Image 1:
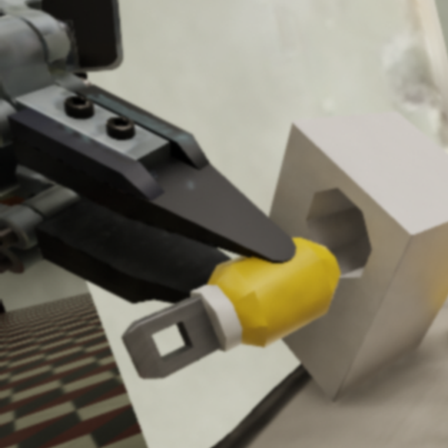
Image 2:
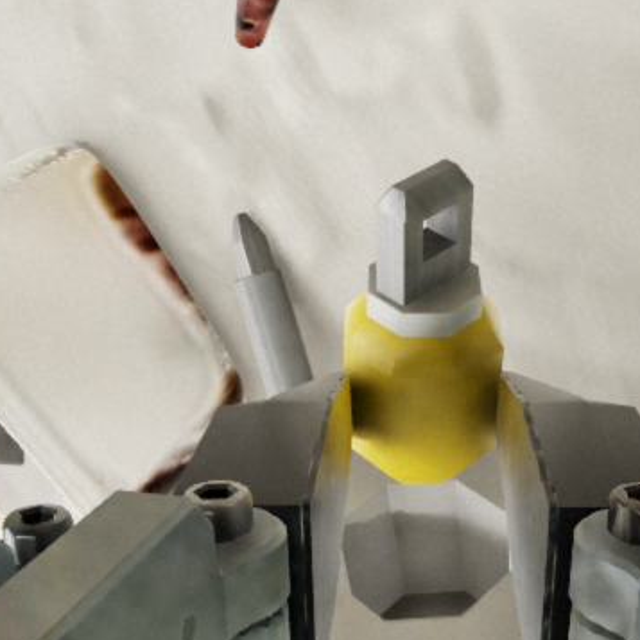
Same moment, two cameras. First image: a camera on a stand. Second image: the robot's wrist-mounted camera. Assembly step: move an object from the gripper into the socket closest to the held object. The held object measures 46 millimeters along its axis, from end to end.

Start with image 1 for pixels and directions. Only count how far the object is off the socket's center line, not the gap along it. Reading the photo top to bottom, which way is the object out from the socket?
Toward the bottom
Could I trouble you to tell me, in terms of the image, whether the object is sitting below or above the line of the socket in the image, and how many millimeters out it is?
Below, 7 mm
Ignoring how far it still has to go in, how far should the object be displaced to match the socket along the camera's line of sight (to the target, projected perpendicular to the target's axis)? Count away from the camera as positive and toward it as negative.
+4 mm
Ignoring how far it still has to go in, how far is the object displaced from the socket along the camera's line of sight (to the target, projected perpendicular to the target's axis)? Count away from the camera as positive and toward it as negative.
-4 mm
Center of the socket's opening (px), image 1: (337, 234)
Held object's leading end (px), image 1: (327, 264)
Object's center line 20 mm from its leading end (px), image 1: (257, 298)
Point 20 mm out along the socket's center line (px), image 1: (274, 254)
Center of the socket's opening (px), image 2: (421, 546)
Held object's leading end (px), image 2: (419, 460)
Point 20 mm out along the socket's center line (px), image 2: (408, 449)
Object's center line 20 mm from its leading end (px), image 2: (422, 351)
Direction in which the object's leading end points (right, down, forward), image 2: [0.08, 0.69, 0.72]
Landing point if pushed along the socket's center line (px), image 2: (425, 504)
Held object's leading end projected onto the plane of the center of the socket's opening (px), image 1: (354, 254)
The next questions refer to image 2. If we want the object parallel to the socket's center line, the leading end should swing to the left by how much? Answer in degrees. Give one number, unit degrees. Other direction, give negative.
-7
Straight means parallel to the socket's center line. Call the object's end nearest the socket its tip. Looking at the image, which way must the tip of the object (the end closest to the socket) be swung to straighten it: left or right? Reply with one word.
right
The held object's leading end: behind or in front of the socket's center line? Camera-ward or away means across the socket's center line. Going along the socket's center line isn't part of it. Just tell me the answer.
Behind
